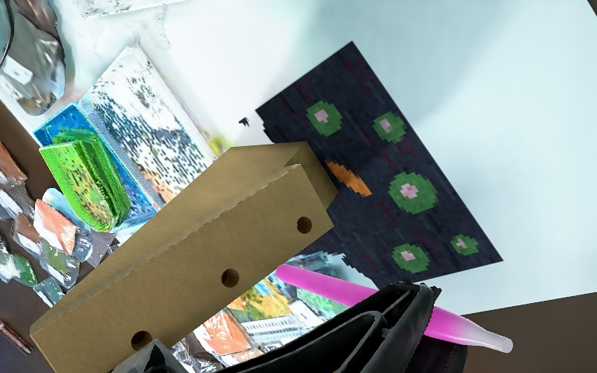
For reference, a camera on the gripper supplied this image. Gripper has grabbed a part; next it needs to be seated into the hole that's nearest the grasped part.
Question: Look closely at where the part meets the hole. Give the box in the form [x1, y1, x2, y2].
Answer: [210, 190, 330, 310]
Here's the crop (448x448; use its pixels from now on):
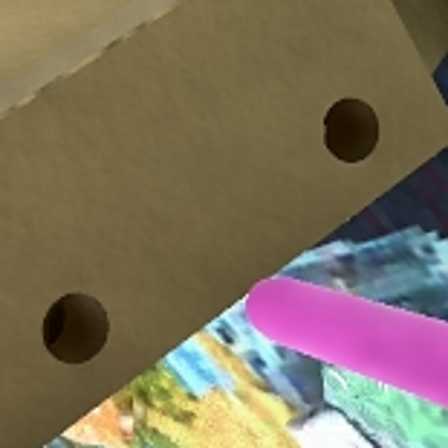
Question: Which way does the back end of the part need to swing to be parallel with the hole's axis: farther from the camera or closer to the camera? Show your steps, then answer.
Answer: If it were straight, the part would be seen about 27° from end-on
It's seen about 22° from end-on
Its back end leans 27 - 22 = 5° closer to the camera, so its leading end points farther from the camera
=> farther
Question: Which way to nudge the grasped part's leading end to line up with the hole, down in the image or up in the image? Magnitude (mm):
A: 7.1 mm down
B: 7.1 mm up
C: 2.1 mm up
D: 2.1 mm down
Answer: A
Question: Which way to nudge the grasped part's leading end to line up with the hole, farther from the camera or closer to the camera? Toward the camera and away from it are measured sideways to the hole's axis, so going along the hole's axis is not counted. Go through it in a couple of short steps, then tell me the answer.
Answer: Leading end at (269, 305), hole at (75, 328)
Gap along the axis ≈ 31.1 mm
Pushed straight in, it lands at (162, 287)
Its miss has a component of 75.5 px farther from the camera
Scale that way ≈ 7.4 px/mm
Offset = 75.5 / 7.4 = 10.2 mm
=> closer
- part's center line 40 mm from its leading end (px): (426, 356)
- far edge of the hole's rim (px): (108, 334)
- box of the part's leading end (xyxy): [243, 276, 296, 334]
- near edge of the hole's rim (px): (42, 321)
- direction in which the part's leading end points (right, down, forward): [-0.39, 0.04, 0.92]
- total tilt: 5°
